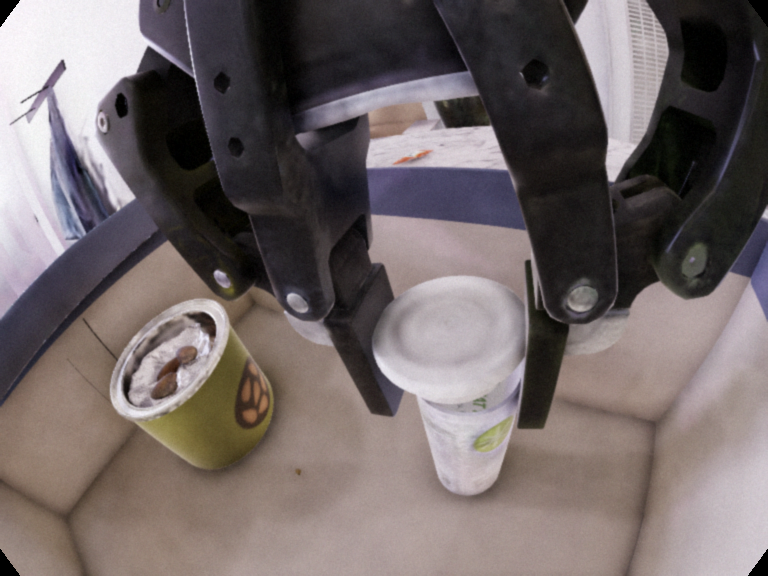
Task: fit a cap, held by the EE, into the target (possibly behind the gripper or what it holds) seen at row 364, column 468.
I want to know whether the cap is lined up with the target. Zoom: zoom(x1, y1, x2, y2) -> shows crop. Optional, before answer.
zoom(370, 230, 620, 480)
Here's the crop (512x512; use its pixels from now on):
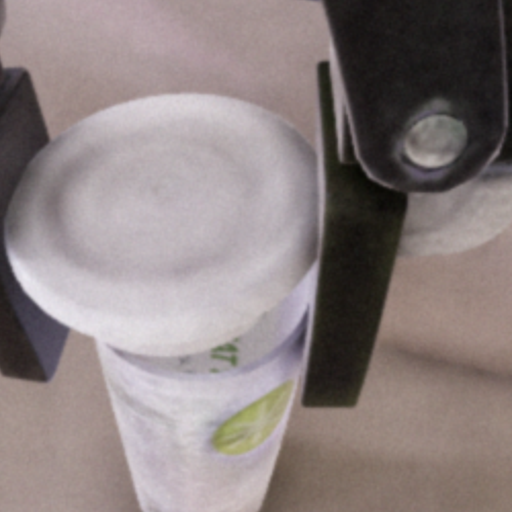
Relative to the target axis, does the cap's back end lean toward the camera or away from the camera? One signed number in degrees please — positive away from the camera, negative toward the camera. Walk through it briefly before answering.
If it were straight, the cap would be seen about 38° from end-on
It's seen about 41° from end-on
Its back end leans 41 - 38 = 3° away from the camera, so its bottom points toward the camera
=> +3
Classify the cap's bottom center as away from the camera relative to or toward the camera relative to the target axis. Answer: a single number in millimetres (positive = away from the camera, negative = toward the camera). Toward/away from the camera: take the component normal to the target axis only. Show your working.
Bottom at (174,256), target at (201,275)
Gap along the axis ≈ 6.4 mm
Pushed straight in, it lands at (176,287)
Its miss has a component of 10.5 px toward the camera
Scale that way ≈ 6.5 px/mm
Offset = 10.5 / 6.5 = 1.6 mm
=> -1.6
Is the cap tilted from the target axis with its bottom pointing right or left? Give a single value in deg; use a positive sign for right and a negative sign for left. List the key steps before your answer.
Bottom at (174,256)
10 mm back along its center line: (163,194)
If it were straight, that would be at (168,197)
The difference has a component of 4.9 px left
At about 9.47 px/mm, that's 4.9 / 9.47 = 0.5 mm
Its back end leans asin(0.5 / 10) = 3° that way, so its bottom points right
=> +3
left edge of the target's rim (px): (90,282)
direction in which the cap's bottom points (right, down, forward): [0.26, 0.79, 0.56]
